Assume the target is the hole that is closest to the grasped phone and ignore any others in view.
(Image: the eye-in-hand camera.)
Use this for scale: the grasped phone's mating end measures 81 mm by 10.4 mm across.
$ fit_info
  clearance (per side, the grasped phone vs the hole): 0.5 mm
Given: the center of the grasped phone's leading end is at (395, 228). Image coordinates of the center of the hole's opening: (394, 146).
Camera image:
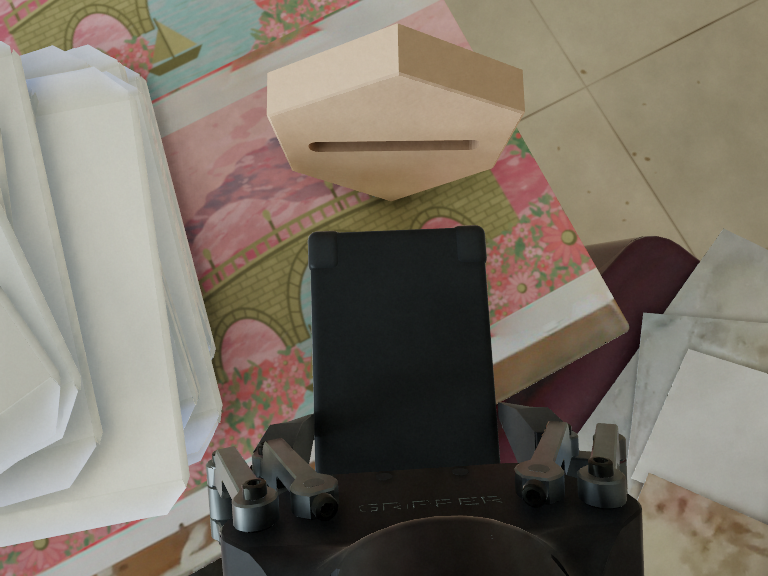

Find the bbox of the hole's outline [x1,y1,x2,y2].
[306, 139, 482, 152]
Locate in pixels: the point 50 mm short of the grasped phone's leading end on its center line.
(401, 337)
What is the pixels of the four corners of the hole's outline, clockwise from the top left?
(306, 142), (482, 139), (477, 149), (310, 152)
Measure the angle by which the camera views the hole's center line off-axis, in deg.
66 degrees
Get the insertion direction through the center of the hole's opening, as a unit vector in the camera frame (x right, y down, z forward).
[-0.02, -0.99, 0.15]
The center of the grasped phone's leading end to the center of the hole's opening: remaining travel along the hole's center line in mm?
42 mm
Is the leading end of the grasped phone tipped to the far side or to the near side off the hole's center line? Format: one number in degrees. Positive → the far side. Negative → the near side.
0
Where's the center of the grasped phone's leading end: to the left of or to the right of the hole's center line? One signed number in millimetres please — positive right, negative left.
0
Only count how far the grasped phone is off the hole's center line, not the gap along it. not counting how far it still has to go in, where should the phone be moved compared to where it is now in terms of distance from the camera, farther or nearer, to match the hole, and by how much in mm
farther, 4 mm
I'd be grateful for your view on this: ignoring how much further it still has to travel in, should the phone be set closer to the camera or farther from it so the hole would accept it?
farther
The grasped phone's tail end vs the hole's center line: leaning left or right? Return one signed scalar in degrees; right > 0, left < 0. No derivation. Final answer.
2
